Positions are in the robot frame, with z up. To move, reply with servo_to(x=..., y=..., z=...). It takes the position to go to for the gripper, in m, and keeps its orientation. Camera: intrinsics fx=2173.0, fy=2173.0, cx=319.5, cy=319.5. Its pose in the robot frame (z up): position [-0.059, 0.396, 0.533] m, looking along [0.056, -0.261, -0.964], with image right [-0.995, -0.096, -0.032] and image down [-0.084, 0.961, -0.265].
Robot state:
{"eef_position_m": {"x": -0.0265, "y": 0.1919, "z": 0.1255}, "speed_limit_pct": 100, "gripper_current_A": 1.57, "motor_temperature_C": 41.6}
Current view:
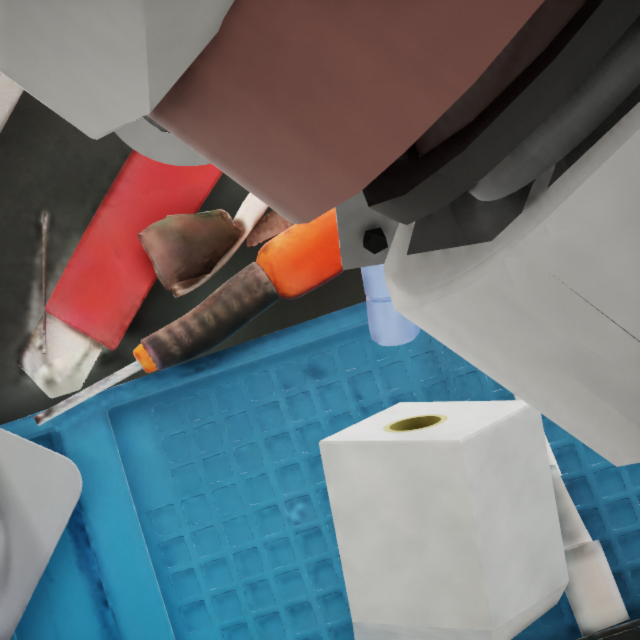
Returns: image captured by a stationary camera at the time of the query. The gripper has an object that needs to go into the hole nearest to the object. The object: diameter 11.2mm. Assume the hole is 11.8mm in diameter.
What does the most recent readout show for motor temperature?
41.6 C
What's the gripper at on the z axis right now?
0.1255 m
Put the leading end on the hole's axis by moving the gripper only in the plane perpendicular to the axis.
servo_to(x=-0.0271, y=0.1903, z=0.1226)
